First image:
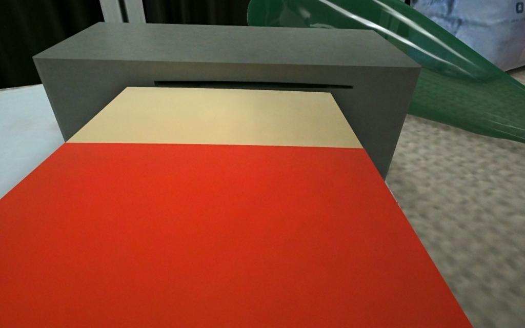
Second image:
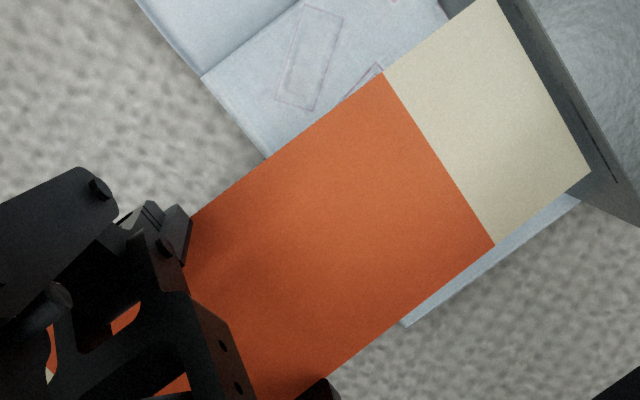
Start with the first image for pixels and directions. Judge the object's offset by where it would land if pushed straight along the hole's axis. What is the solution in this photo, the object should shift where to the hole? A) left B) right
B
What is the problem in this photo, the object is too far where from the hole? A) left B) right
A
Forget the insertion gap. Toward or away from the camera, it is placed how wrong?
Too far away from the camera
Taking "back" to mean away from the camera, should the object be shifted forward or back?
forward
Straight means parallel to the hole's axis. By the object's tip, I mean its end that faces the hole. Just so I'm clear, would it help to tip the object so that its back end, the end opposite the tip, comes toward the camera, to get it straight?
No
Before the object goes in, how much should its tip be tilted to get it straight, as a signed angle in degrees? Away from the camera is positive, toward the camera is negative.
-4°
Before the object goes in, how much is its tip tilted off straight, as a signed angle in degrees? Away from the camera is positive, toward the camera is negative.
+4°
